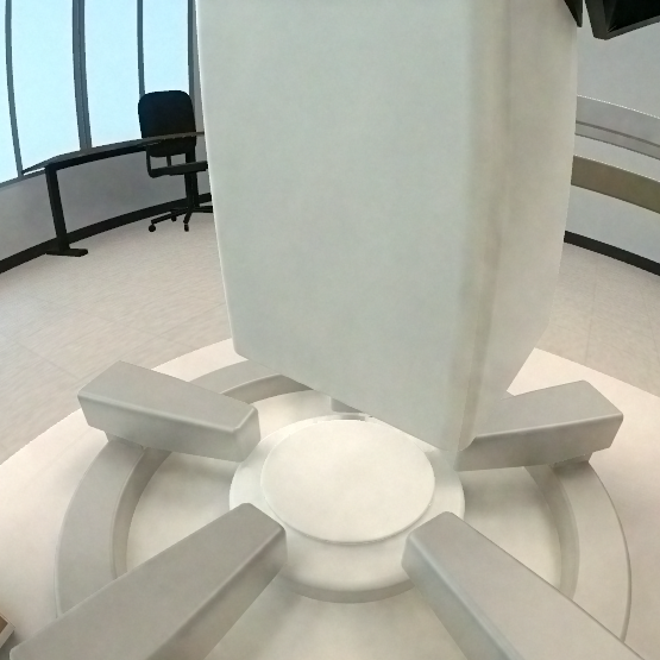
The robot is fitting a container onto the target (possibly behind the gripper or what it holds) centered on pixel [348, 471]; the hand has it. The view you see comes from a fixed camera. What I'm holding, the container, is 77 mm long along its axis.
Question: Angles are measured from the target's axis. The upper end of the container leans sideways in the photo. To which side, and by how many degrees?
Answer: Left, 3.4°
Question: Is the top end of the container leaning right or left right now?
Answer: Left
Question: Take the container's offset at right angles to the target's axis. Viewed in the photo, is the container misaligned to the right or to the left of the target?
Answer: Right
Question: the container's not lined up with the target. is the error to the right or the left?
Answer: to the right
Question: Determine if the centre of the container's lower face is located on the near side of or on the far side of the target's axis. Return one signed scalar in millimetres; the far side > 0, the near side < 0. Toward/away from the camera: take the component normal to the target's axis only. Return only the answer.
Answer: -7.7
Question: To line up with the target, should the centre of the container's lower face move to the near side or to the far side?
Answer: Far side
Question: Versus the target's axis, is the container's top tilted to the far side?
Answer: No
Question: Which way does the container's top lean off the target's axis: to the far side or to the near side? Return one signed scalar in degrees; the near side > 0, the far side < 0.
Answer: +7.7
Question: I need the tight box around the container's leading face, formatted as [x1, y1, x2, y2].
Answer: [227, 262, 551, 462]
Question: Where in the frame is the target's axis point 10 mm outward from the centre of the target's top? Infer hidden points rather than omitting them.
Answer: (350, 433)
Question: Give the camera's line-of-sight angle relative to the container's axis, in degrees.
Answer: 57.8
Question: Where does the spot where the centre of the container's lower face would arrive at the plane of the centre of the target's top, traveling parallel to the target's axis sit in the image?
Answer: (381, 501)
